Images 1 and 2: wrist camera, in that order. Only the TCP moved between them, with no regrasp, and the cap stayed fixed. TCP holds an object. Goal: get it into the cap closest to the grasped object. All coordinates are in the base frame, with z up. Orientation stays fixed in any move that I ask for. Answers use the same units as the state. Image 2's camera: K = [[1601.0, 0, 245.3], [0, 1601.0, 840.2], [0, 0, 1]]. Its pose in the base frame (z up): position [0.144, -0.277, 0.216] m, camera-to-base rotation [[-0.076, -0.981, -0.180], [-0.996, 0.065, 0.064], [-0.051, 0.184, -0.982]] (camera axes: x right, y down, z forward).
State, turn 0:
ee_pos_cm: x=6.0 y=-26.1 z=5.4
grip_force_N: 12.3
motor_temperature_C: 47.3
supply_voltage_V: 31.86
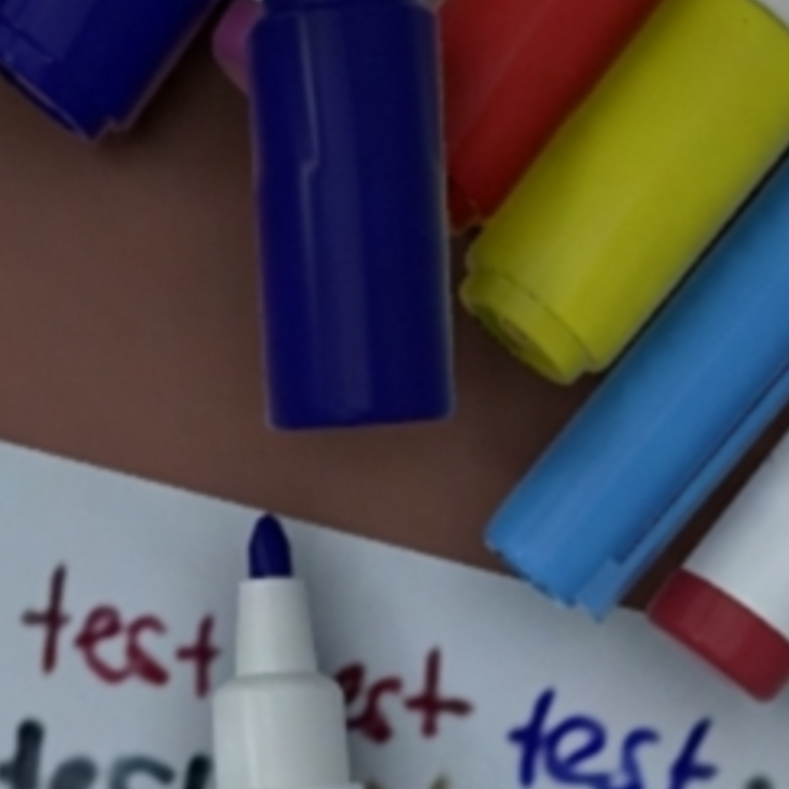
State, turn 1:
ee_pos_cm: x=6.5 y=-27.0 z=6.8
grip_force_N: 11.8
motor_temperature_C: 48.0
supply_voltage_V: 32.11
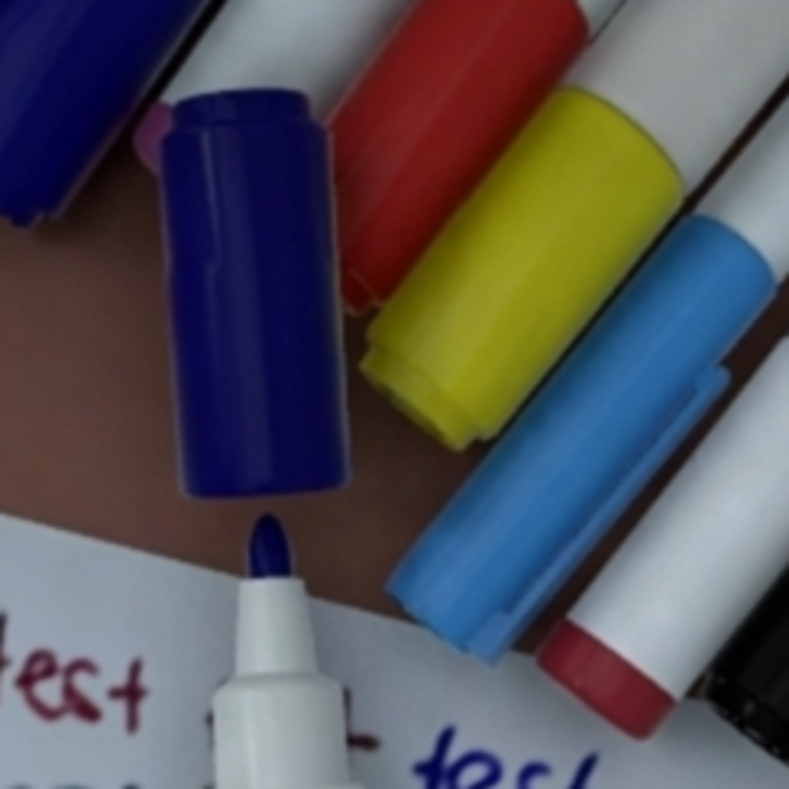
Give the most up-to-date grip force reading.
11.8 N
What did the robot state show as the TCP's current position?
x=6.5 y=-27.0 z=6.8
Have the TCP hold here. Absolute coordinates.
x=6.5 y=-27.0 z=6.8
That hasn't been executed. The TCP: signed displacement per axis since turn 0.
x=0.5 y=-0.9 z=1.4
